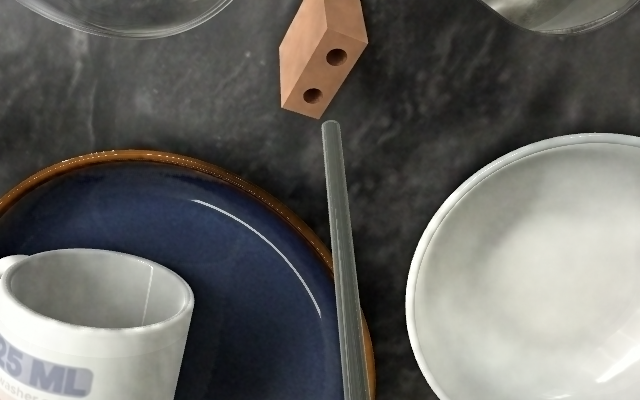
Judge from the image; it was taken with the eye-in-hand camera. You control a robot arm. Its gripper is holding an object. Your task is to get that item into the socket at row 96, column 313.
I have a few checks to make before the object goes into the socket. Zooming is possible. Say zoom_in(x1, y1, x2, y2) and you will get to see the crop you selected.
zoom_in(260, 40, 380, 160)
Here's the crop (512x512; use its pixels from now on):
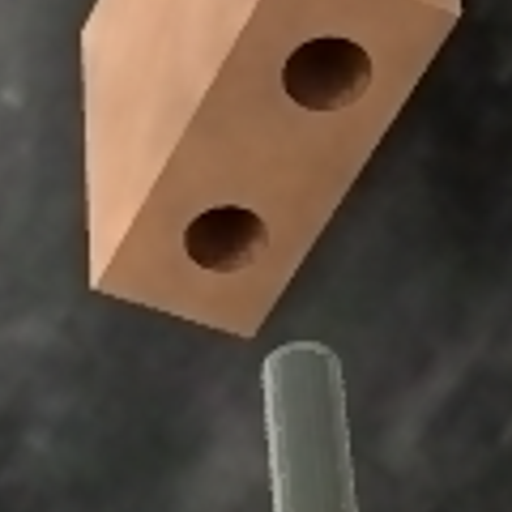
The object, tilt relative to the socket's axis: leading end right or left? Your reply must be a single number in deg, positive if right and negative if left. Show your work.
Leading end at [301, 369]
10 mm back along its center line: [309, 454]
If it were straight, that would be at [310, 454]
The difference has a component of 1.0 px left
At about 12.15 px/mm, that's 1.0 / 12.15 = 0.1 mm
Its rear end leans asin(0.1 / 10) = 1° that way, so its leading end points right
Final answer: 1
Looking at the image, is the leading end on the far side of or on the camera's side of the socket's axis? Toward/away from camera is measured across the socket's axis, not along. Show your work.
Leading end at [301, 369], socket at [226, 239]
Gap along the axis ≈ 8.6 mm
Pushed straight in, it lands at [293, 300]
Its miss has a component of 67.7 px away from the camera
Scale that way ≈ 8.82 px/mm
Offset = 67.7 / 8.82 = 7.7 mm
Final answer: far side
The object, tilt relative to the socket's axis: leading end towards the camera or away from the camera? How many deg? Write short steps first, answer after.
If it were straight, the object would be seen about 44° from end-on
It's seen about 44° from end-on
Its rear end leans 44 - 44 = 0°
Final answer: 0 degrees
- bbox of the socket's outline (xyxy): [184, 206, 269, 271]
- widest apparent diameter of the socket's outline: 85 px
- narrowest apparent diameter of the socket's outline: 65 px
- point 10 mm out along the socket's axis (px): [233, 320]
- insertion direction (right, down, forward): [-0.07, -0.77, 0.63]
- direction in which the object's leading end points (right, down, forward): [-0.06, -0.78, 0.63]
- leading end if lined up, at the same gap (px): [232, 309]
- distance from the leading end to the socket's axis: 9.3 mm
